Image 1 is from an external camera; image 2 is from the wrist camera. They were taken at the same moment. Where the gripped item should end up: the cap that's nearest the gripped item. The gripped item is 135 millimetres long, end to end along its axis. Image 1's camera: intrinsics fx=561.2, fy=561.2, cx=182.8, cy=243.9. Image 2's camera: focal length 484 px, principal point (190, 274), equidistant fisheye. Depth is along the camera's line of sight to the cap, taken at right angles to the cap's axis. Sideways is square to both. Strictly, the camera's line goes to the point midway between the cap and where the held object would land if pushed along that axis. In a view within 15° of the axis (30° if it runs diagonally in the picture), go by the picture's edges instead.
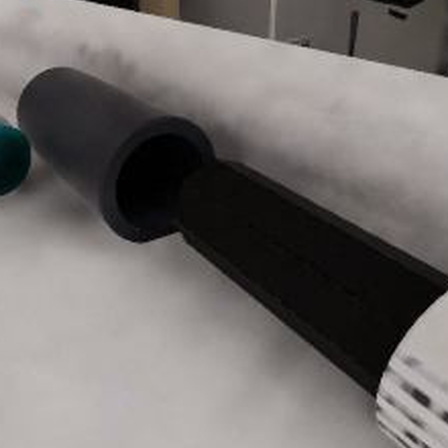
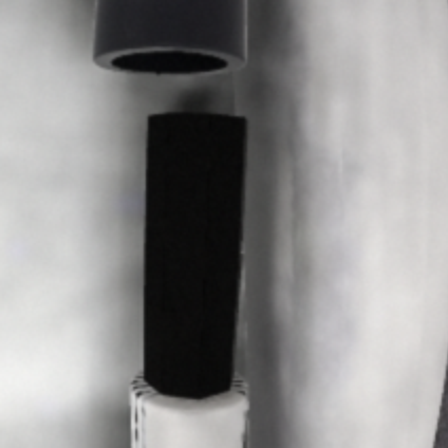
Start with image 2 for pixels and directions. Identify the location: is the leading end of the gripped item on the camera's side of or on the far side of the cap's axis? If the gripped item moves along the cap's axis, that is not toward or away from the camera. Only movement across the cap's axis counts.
Far side
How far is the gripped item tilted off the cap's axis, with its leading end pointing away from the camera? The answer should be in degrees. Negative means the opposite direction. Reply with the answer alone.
0
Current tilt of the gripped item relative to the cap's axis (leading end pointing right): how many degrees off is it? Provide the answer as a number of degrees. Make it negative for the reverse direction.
1
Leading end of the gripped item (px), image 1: (213, 202)
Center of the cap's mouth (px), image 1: (160, 182)
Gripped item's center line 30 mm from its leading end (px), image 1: (372, 311)
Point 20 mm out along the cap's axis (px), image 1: (242, 240)
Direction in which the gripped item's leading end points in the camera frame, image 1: [-0.51, -0.43, 0.74]
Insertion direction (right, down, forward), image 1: [-0.53, -0.43, 0.73]
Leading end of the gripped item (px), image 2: (198, 117)
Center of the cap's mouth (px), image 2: (169, 60)
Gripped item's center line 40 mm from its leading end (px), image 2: (188, 391)
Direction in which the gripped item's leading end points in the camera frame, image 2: [0.03, -0.97, -0.23]
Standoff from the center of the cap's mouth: 7 mm
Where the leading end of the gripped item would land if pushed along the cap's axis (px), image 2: (200, 64)
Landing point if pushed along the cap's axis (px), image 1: (186, 184)
